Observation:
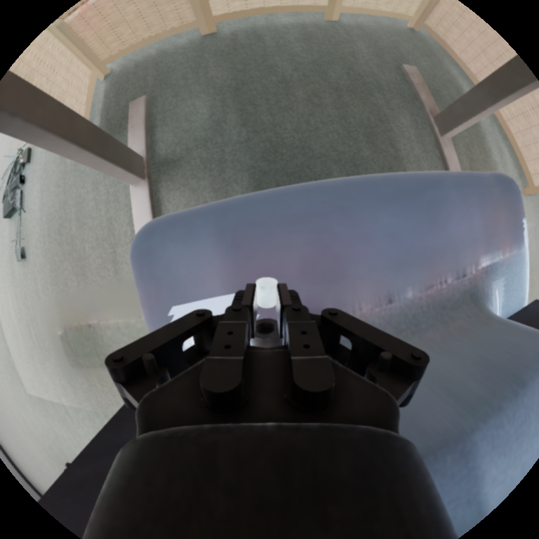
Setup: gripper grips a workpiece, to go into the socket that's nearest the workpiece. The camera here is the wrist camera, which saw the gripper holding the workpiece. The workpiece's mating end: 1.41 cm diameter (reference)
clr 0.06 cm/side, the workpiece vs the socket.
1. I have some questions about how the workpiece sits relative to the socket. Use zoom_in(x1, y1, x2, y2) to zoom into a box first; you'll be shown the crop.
zoom_in(210, 250, 310, 350)
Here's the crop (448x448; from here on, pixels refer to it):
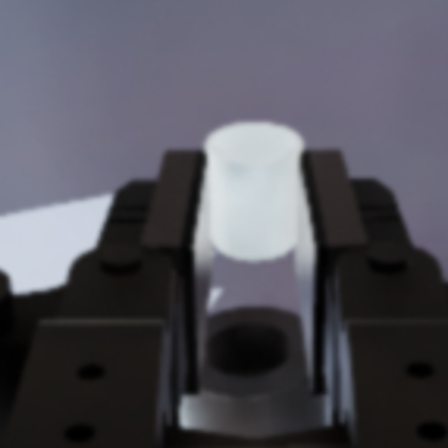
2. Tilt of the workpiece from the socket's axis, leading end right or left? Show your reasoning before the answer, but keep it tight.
Leading end at [254, 240]
10 mm back along its center line: [254, 185]
If it were straight, that would be at [250, 185]
The difference has a component of 4.2 px right
At about 6.48 px/mm, that's 4.2 / 6.48 = 0.6 mm
Its tail end leans asin(0.6 / 10) = 3° that way, so its leading end points left
So: Left
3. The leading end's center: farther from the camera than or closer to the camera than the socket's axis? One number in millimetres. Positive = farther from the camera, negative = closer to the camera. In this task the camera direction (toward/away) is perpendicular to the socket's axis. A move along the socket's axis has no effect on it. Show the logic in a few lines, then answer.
Leading end at [254, 240], socket at [247, 348]
Gap along the axis ≈ 24.2 mm
Pushed straight in, it lands at [264, 360]
Its miss has a component of 12.9 px closer to the camera
Scale that way ≈ 3.51 px/mm
Offset = 12.9 / 3.51 = 3.7 mm
So: -3.7
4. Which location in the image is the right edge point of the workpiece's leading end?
[298, 239]
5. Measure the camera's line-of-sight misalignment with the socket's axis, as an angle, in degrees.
53°
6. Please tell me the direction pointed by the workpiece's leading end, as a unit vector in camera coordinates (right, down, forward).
[0.00, 0.93, 0.37]
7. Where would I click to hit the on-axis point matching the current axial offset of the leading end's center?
[236, 230]
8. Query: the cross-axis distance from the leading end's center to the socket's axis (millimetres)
4.6 mm
